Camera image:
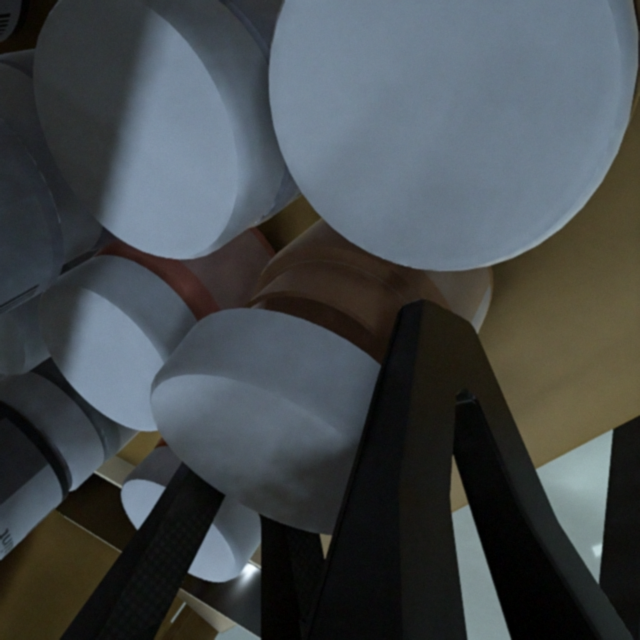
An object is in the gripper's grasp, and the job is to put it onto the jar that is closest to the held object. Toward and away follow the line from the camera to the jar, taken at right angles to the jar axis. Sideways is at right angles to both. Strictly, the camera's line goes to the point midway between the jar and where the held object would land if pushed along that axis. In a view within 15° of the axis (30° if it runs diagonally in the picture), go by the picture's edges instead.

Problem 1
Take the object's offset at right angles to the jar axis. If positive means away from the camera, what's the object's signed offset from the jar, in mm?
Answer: -2 mm
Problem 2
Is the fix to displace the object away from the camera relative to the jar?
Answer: Yes
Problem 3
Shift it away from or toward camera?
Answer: Away
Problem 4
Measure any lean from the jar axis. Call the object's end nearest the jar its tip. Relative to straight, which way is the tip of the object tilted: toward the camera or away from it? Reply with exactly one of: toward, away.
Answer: toward
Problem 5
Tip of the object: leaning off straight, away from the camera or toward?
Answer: Toward
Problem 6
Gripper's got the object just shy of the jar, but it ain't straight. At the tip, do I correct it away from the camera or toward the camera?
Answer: Away
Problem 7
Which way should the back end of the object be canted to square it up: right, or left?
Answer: It should be canted left.
